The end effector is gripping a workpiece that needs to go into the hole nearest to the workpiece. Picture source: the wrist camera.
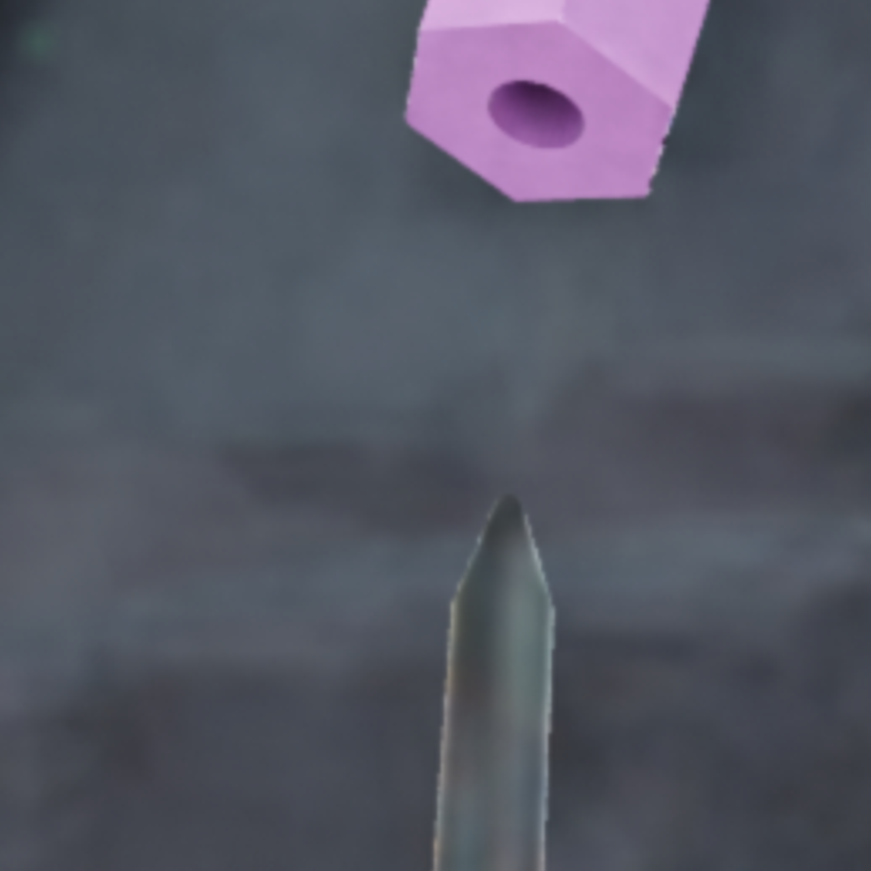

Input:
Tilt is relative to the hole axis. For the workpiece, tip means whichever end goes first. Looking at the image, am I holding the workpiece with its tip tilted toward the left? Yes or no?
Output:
Yes

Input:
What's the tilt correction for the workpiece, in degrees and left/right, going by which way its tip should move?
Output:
11° right

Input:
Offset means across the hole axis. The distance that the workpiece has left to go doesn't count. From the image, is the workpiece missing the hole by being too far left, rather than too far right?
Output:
No

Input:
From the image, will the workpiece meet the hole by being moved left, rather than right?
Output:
Yes

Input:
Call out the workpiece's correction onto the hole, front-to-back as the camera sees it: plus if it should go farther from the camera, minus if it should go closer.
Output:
+4 mm

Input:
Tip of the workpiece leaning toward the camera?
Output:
No

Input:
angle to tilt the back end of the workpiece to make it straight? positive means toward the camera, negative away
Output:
-9°
